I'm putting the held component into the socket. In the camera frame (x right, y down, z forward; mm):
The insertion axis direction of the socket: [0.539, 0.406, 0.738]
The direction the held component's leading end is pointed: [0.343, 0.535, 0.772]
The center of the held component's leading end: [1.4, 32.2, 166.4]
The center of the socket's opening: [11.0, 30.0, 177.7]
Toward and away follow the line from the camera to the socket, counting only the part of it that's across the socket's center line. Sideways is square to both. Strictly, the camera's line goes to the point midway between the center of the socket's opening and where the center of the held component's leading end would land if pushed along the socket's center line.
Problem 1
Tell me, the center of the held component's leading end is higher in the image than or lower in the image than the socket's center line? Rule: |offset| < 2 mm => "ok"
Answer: lower

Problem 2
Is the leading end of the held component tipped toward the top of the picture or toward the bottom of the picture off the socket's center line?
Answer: down

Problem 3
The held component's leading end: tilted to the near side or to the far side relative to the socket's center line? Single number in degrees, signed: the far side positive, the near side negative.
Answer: 7
